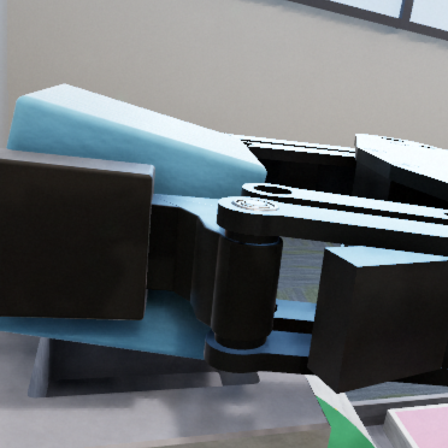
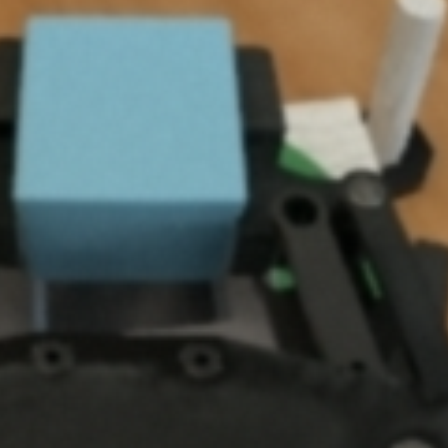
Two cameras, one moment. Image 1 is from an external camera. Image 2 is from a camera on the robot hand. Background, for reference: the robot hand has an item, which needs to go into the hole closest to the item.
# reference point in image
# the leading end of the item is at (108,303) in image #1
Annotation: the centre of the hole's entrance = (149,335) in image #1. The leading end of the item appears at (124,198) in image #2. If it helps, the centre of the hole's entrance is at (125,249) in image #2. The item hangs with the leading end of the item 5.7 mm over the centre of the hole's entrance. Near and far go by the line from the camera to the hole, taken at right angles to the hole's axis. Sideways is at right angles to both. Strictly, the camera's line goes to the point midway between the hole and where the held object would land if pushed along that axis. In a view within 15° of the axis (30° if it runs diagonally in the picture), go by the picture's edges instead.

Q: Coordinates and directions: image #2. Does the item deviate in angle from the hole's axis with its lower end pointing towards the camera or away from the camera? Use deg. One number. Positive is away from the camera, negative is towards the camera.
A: 10
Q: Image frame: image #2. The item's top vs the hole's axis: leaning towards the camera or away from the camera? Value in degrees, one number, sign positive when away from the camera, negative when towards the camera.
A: -10
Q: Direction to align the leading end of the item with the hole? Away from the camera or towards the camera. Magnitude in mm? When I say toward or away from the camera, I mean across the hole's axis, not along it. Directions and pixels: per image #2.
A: towards, 6.4 mm
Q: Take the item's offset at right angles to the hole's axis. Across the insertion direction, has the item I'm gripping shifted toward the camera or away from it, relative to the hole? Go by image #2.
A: It has shifted away from the camera.
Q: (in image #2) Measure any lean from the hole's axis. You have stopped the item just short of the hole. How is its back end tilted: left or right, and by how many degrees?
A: Right, 3°
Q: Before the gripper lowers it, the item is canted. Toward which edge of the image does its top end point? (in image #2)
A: Right
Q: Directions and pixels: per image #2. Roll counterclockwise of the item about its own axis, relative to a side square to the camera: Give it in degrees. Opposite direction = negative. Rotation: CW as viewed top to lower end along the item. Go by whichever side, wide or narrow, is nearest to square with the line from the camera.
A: 3
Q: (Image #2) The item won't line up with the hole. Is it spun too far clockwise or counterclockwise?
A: It's spun 4° too far clockwise.
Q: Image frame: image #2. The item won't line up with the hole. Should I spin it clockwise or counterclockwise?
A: Spin it 4° counterclockwise.
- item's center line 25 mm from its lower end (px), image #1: (148,152)
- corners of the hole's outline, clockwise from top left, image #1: (50,294), (228,295), (261,383), (25,398)
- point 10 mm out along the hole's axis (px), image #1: (153,281)
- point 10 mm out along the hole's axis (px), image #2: (123,215)
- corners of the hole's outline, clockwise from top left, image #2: (32,183), (205,168), (232,321), (35,339)
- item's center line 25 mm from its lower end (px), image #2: (128,119)
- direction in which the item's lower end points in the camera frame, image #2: [-0.01, 0.58, 0.81]
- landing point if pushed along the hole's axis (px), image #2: (125,217)
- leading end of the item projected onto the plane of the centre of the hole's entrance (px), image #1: (106,335)
